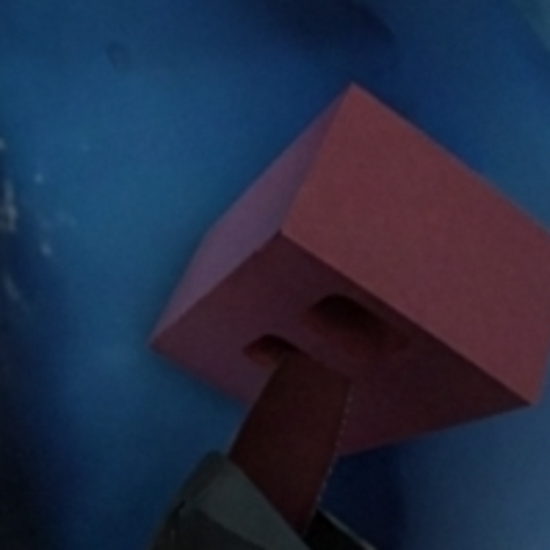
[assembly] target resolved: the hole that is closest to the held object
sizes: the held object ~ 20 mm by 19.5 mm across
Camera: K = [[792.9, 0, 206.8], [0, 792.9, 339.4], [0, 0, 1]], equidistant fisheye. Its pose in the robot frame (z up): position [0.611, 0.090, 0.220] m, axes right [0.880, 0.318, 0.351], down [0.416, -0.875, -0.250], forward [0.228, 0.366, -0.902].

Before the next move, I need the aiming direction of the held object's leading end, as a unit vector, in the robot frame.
[0.10, 1.00, 0.01]

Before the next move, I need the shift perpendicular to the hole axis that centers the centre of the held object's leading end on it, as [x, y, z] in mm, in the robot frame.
[4.4, -0.5, 0.0]

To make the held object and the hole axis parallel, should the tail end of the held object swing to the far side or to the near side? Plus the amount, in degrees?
1 degree to the near side

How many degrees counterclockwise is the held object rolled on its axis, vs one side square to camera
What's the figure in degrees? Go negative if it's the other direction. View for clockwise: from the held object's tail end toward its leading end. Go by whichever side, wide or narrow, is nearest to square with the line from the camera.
-6

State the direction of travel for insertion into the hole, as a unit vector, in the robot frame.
[0.11, 0.99, 0.00]

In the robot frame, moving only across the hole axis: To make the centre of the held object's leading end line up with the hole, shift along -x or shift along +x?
+x

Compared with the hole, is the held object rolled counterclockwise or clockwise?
counterclockwise

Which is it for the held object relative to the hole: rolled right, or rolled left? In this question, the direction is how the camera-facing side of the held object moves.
left

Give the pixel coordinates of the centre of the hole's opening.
(353,329)

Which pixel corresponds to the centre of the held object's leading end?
(312,376)

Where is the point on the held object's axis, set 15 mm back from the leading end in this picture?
(286,438)

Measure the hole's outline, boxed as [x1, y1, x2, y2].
[291, 288, 418, 365]

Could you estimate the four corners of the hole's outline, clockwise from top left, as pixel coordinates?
(291,317), (337,288), (418,343), (366,365)

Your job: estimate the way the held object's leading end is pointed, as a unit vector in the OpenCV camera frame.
[0.40, -0.83, 0.38]

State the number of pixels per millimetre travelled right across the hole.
4.5

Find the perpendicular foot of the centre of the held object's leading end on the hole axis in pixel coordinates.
(329,386)

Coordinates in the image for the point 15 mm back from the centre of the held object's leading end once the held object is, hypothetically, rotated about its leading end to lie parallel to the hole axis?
(285,437)

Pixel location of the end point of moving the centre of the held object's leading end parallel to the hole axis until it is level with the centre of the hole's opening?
(336,319)
